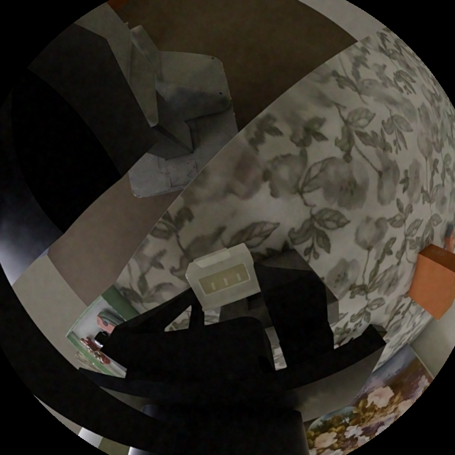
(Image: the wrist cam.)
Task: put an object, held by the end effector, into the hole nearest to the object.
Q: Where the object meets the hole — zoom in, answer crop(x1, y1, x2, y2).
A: crop(110, 190, 340, 420)
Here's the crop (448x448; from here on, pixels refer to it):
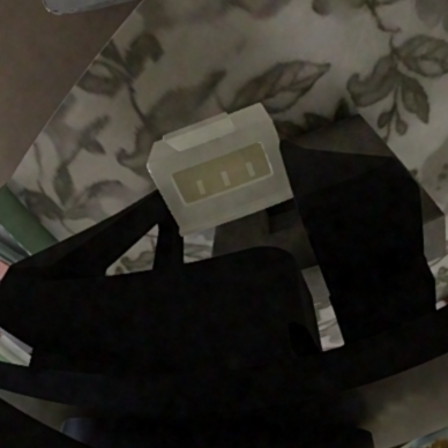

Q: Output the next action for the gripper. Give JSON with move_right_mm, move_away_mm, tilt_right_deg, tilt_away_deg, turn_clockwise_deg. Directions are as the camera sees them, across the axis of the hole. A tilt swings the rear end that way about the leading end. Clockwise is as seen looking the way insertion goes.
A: {"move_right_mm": 32.5, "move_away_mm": -0.4, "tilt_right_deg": -1, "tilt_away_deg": 0, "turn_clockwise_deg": 8}

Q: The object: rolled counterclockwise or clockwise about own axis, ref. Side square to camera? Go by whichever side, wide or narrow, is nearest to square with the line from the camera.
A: Clockwise

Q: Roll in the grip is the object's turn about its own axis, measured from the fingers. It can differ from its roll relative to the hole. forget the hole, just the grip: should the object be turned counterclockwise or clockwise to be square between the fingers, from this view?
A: clockwise
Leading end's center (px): [236, 202]
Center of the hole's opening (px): [318, 197]
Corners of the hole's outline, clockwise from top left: [259, 197], [365, 160], [387, 193], [260, 236]
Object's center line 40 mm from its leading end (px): [199, 117]
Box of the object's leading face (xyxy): [181, 168, 299, 237]
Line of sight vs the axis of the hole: 54°
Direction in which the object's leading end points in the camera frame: [0.35, 0.92, 0.19]
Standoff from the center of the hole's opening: 12.6 mm
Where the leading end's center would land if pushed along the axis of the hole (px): [246, 224]
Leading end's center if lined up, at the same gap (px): [310, 173]
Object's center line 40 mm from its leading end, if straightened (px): [198, 117]
